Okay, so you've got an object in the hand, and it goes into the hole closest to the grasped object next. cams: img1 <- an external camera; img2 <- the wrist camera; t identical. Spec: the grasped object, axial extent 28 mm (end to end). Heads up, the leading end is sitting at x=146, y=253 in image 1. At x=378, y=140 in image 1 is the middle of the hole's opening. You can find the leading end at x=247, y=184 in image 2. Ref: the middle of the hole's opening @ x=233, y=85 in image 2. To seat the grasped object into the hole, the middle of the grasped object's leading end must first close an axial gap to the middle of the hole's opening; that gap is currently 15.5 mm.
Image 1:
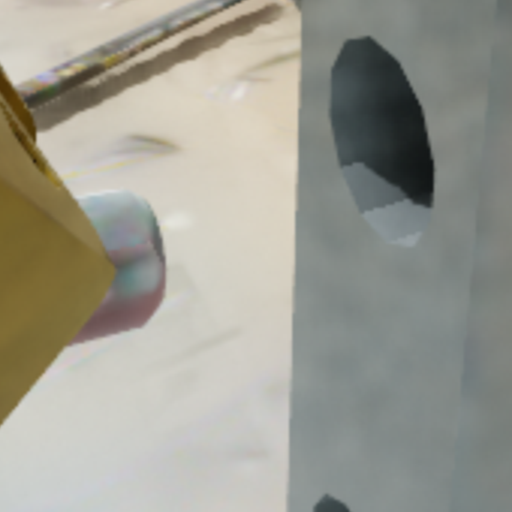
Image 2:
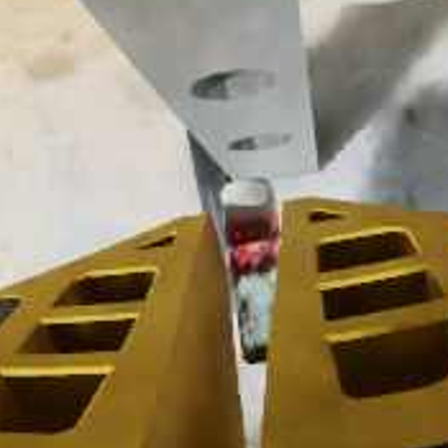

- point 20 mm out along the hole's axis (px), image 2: x=251, y=208
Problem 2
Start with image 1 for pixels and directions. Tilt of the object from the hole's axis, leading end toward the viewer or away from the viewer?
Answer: away
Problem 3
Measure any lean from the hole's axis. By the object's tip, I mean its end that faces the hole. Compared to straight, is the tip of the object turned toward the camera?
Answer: No
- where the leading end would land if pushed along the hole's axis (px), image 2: x=234, y=93
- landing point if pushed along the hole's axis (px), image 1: x=372, y=185
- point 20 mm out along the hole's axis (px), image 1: x=69, y=226
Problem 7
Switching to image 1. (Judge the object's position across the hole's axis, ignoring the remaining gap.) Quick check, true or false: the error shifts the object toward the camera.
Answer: False
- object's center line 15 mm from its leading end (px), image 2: x=259, y=276
